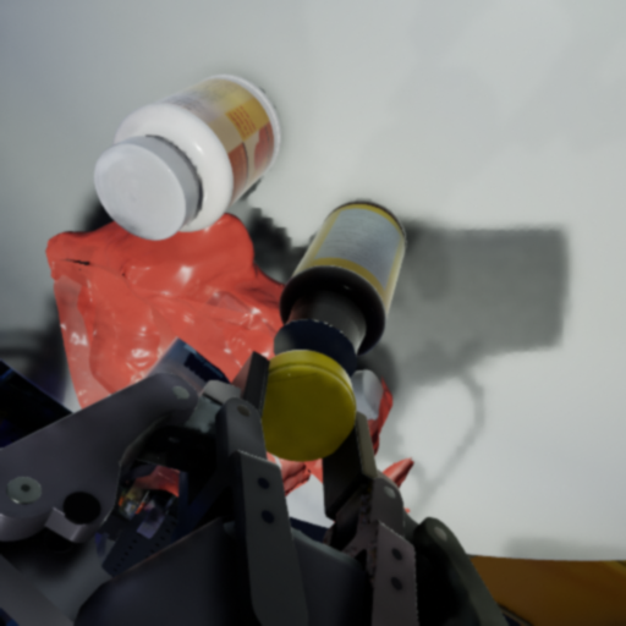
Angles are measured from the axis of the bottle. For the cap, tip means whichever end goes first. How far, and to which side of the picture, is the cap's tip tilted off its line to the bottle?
10.6° to the left

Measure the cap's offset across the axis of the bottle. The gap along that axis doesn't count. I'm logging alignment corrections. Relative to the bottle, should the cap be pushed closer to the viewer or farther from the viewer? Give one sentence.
It should be pushed closer to the viewer.

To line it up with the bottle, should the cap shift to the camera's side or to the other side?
the camera's side

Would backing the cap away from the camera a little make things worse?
Yes

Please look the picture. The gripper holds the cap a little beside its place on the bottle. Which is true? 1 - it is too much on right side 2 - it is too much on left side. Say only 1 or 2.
1

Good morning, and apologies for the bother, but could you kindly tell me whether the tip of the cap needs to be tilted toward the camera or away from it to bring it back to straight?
Toward

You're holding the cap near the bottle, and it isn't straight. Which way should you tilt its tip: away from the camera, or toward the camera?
toward
